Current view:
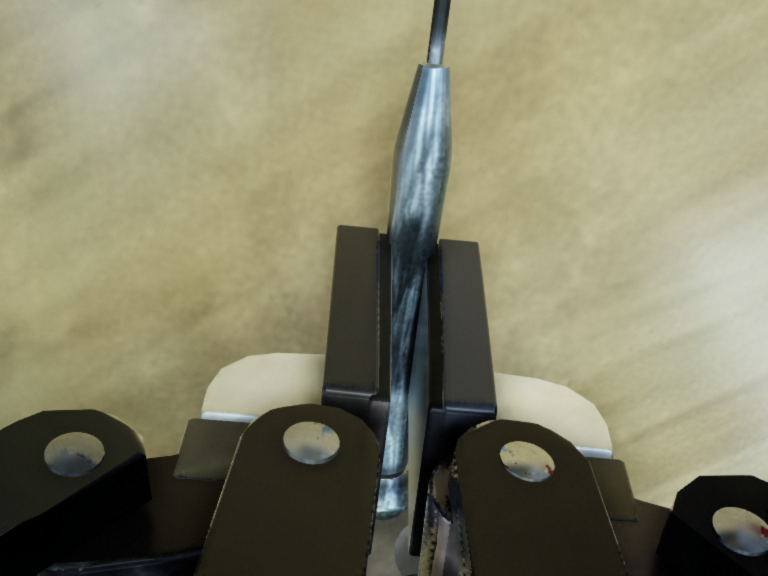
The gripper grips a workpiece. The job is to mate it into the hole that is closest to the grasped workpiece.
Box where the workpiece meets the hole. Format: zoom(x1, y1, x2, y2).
zoom(220, 186, 610, 576)
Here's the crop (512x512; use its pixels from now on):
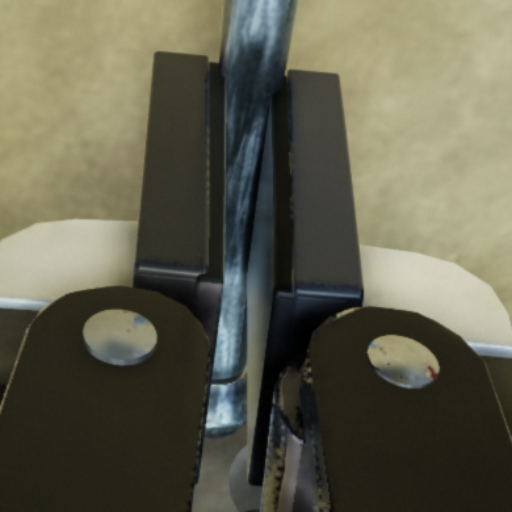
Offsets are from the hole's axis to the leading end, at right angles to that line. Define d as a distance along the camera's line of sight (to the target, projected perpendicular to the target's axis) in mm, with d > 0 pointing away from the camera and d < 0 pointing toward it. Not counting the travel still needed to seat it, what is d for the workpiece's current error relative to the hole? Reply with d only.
4
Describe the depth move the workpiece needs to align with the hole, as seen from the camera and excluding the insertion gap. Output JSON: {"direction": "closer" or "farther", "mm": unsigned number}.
{"direction": "closer", "mm": 4}
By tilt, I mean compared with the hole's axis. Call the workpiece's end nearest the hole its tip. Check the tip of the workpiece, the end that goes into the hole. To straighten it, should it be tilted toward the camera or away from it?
Away from it
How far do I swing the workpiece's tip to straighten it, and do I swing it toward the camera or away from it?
18°, away from the camera
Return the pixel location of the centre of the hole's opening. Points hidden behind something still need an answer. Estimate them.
(283, 484)
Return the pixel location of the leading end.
(207, 416)
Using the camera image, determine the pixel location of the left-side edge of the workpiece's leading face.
(165, 407)
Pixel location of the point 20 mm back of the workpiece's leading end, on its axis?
(226, 269)
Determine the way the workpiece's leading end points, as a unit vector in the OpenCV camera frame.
[-0.10, 0.90, 0.43]
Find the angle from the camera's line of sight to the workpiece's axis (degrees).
50°
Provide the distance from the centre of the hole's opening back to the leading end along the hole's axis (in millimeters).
3 mm
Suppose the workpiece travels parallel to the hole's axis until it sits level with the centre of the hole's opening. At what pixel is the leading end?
(204, 430)
